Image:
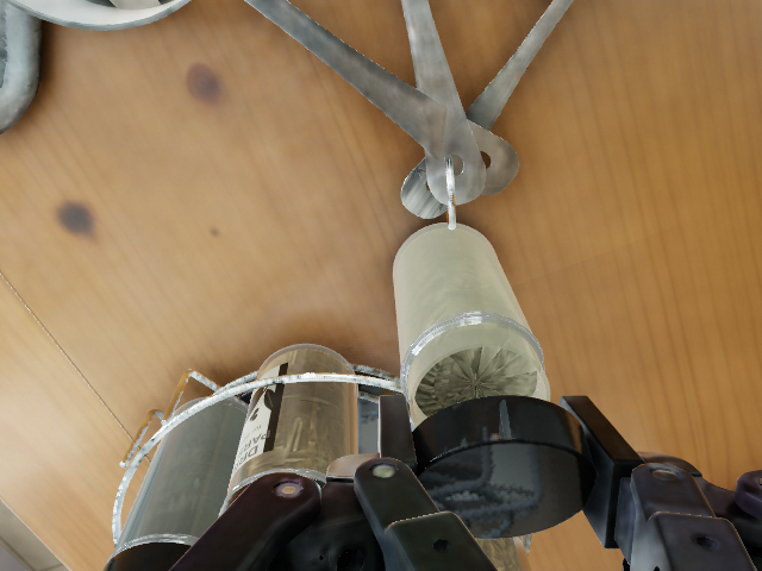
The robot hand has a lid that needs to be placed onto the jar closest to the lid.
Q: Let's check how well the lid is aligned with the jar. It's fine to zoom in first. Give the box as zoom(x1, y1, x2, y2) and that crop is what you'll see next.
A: zoom(380, 240, 690, 550)
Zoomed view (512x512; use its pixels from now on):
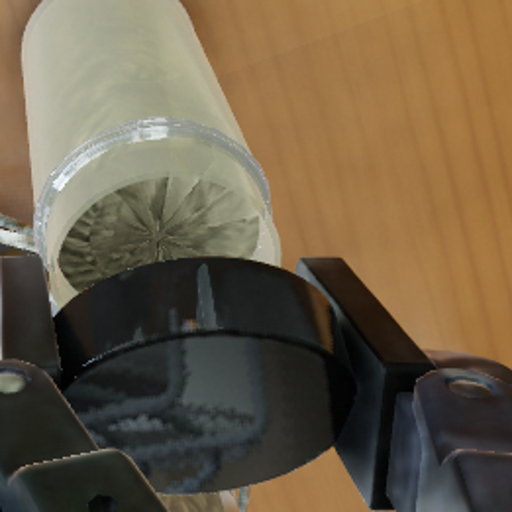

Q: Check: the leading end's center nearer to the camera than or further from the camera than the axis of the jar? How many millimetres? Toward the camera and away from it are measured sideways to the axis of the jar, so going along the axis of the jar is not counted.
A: nearer, 2.2 mm

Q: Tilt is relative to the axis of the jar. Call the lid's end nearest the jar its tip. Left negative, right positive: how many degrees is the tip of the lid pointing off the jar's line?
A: 4°

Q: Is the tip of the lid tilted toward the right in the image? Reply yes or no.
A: yes

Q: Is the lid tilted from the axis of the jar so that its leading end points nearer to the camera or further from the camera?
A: nearer

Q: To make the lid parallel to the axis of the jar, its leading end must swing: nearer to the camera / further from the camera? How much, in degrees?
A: further, 14 degrees

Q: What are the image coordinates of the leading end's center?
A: (187, 348)

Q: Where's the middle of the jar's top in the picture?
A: (165, 269)

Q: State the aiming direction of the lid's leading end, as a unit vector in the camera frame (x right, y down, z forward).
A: [-0.01, -0.66, 0.75]

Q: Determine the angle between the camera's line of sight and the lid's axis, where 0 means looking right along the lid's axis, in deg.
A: 57 degrees

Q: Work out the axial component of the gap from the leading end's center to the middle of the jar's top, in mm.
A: 21.9 mm

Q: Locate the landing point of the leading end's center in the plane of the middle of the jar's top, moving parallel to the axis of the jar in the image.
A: (163, 259)

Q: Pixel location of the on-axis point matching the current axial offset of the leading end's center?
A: (188, 359)
